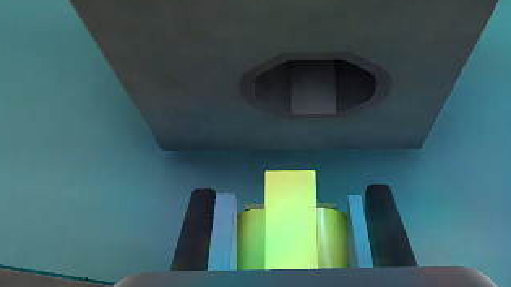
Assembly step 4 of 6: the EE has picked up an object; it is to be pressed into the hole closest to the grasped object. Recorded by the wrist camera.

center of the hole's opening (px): (314, 89)
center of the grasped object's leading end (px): (291, 200)
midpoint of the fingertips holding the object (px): (291, 245)
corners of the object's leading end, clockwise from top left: (264, 169), (315, 168), (313, 225), (270, 226)
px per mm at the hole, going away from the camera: 1.9
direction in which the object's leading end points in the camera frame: [0.00, -0.91, 0.42]
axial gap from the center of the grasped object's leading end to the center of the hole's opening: 22.2 mm
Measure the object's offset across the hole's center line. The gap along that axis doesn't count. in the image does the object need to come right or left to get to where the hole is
right
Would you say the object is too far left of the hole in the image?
Yes
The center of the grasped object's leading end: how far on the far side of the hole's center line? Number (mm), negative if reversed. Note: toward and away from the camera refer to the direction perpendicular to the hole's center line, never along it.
-6.3
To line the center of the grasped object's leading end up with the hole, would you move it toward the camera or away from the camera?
away
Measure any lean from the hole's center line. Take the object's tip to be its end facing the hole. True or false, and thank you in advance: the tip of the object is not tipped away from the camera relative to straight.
False
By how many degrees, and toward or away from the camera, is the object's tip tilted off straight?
10 degrees, away from the camera.
